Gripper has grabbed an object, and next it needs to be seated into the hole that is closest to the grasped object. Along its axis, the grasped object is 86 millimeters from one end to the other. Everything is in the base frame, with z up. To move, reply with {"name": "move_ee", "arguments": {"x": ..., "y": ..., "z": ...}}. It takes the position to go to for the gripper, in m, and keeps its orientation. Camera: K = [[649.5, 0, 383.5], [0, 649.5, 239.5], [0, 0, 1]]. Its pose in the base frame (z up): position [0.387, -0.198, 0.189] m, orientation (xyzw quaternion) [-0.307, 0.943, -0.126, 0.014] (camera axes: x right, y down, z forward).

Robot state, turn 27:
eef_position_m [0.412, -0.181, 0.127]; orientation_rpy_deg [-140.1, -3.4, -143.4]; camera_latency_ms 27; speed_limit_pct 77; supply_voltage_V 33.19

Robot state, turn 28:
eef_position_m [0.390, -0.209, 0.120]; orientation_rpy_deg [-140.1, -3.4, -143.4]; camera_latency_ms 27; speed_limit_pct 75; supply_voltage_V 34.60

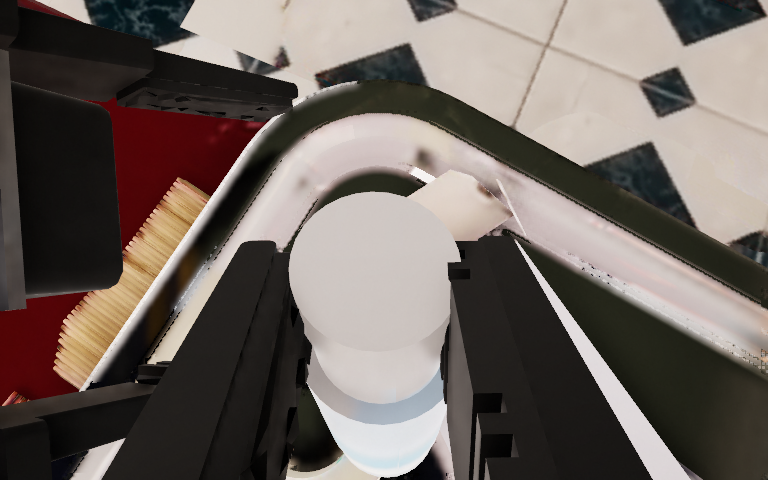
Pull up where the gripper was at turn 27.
[0.412, -0.181, 0.127]

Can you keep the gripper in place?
{"name": "move_ee", "arguments": {"x": 0.390, "y": -0.209, "z": 0.120}}

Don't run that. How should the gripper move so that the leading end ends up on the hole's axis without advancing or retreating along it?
{"name": "move_ee", "arguments": {"x": 0.406, "y": -0.198, "z": 0.120}}
